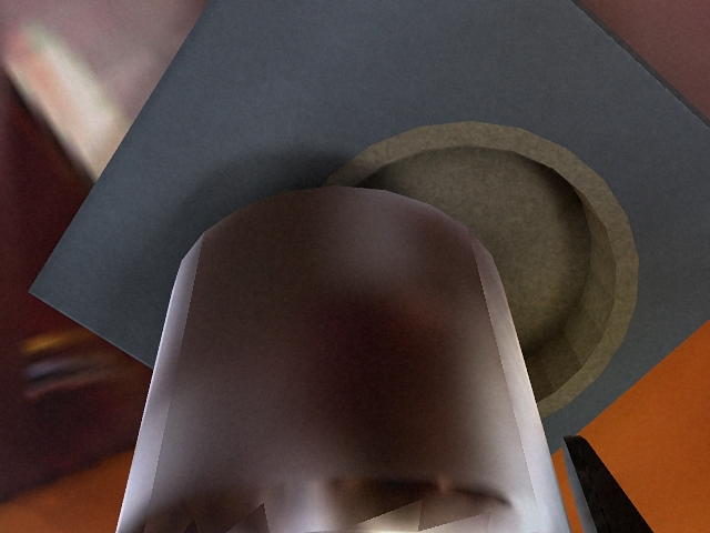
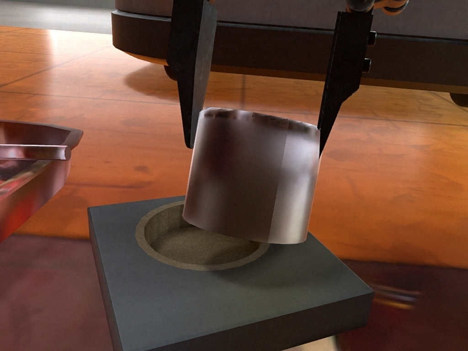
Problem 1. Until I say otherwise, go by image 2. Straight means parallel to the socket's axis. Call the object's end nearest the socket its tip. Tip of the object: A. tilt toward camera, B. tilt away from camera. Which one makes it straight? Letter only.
B

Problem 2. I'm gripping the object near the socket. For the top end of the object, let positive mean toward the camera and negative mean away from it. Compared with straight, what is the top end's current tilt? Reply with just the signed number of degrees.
-19

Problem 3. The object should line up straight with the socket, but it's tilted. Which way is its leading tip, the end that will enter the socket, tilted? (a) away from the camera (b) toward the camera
b

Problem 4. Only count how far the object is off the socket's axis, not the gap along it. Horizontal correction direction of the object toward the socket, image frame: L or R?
L

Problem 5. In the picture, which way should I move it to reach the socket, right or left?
left

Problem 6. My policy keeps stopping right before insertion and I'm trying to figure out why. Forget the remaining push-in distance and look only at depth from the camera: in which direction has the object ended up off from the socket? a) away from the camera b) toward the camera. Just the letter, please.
b

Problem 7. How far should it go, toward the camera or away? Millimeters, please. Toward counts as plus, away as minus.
-10.5 mm

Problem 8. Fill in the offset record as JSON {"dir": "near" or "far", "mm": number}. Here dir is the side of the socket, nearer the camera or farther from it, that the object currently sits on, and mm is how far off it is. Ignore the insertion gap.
{"dir": "near", "mm": 10.5}

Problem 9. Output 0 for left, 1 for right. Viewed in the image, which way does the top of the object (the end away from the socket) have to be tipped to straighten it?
0

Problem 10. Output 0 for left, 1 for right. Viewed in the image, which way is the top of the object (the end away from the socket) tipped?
1
